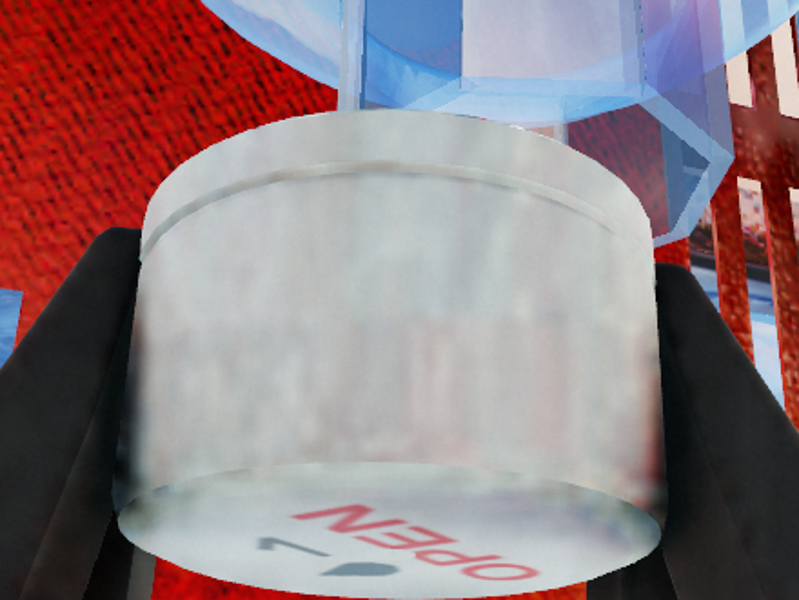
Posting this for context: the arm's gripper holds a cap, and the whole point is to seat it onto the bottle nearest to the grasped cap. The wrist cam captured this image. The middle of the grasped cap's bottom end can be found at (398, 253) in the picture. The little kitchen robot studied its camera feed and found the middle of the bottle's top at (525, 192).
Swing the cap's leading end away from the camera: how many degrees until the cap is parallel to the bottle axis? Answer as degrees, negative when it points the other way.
-1.4
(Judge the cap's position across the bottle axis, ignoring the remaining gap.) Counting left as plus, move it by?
-8 mm
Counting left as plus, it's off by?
8 mm
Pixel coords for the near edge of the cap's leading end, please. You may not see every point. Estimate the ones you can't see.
(380, 102)
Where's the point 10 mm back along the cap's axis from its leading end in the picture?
(394, 398)
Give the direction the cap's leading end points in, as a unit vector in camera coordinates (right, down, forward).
[0.02, -0.91, 0.41]
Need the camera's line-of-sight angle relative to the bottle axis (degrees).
59.6
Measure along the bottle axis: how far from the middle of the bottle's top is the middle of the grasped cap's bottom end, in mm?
5 mm
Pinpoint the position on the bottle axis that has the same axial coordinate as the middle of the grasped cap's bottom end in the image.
(526, 256)
